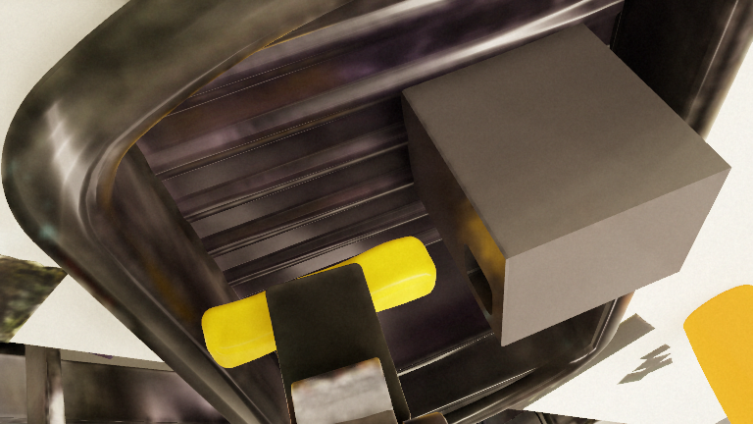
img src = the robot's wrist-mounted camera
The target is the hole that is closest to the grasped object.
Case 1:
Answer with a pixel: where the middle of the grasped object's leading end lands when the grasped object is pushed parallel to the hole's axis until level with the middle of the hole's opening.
(462, 248)
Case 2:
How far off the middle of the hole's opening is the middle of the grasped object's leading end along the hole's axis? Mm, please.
8.3 mm
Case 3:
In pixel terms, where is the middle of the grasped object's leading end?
(430, 261)
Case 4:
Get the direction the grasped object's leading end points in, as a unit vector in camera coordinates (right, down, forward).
[0.93, -0.33, 0.16]
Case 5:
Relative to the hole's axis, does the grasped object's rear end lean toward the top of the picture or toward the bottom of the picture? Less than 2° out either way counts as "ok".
ok
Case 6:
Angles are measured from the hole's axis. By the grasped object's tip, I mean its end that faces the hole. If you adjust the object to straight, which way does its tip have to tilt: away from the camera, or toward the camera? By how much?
Toward the camera, 3.7 degrees
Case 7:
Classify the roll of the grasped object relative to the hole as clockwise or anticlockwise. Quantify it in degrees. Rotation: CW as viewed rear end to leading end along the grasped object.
6.0° clockwise
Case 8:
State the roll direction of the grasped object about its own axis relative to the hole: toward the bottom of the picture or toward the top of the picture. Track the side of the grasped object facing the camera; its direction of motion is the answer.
down
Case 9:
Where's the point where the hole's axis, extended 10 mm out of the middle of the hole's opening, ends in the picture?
(438, 296)
